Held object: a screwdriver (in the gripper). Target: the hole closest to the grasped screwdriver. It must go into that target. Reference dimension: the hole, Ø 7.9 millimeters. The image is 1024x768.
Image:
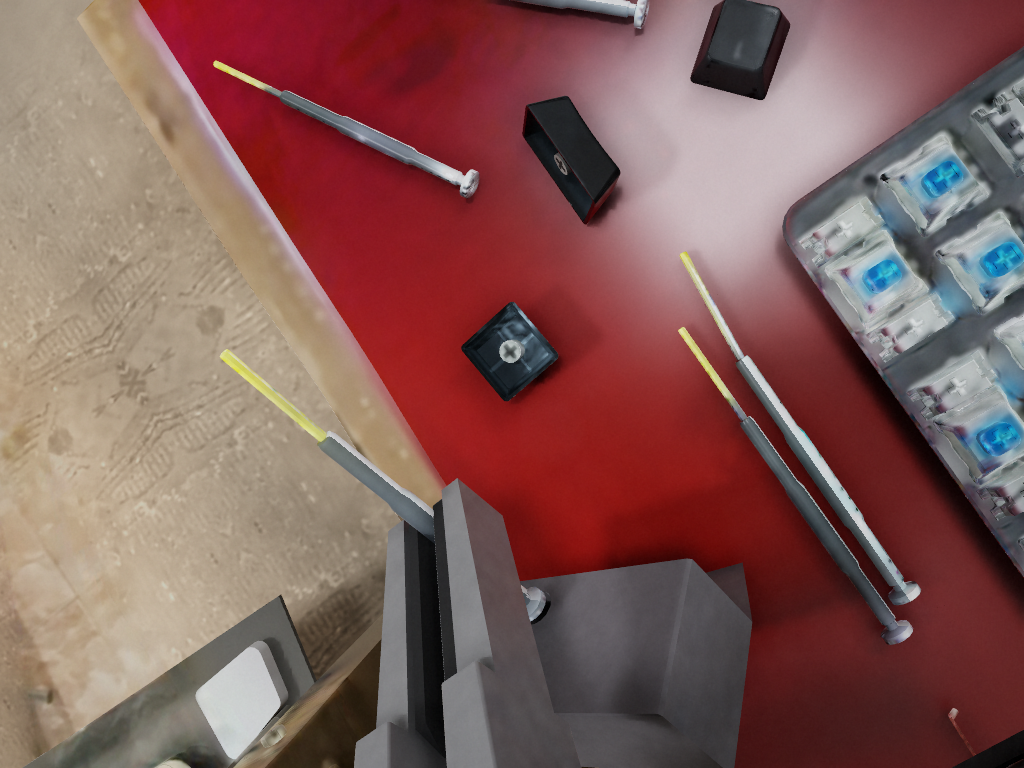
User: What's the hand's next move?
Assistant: Move the screwdriver 3 mm further from the camera. Then guide it straight in.
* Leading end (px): [533, 607]
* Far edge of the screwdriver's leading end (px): [525, 600]
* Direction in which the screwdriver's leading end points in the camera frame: [0.64, 0.63, 0.44]
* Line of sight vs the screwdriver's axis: 52 degrees
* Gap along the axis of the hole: 3 mm
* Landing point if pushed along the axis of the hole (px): [541, 614]
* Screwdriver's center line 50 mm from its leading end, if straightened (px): [361, 460]
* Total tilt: 1 degree
